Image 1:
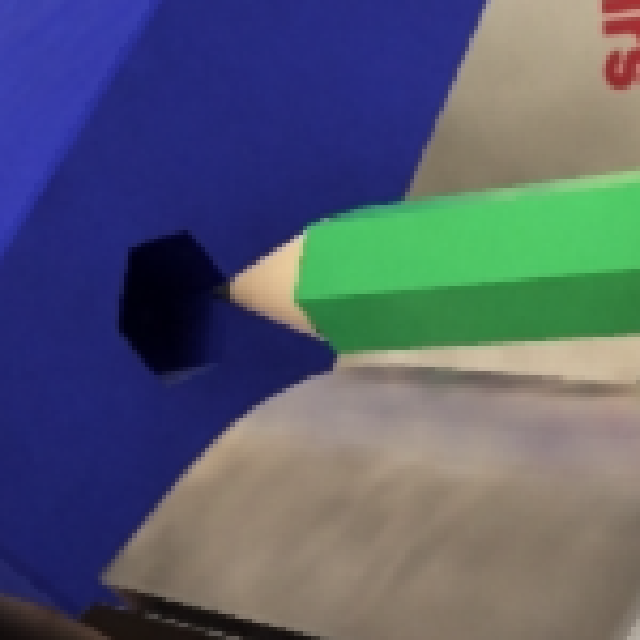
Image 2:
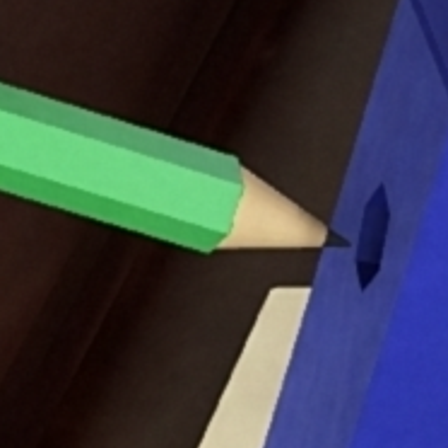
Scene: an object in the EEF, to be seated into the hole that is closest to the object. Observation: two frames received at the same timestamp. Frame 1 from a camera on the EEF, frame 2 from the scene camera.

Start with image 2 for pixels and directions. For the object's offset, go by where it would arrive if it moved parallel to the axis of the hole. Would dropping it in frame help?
No

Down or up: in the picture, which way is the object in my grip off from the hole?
down

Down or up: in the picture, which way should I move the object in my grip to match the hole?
up

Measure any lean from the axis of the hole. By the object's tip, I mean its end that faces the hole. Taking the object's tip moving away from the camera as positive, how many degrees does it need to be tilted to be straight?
-6°

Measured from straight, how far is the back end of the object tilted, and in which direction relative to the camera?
6°, toward the camera

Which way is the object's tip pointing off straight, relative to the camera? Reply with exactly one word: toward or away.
away

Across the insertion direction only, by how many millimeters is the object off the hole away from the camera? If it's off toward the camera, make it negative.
+1.6 mm

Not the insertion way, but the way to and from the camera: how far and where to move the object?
1.6 mm closer to the camera

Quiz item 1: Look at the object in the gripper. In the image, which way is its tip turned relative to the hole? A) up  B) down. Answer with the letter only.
B

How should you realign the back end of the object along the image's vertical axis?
Tilt it down

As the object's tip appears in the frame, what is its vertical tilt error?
Tip tilted down
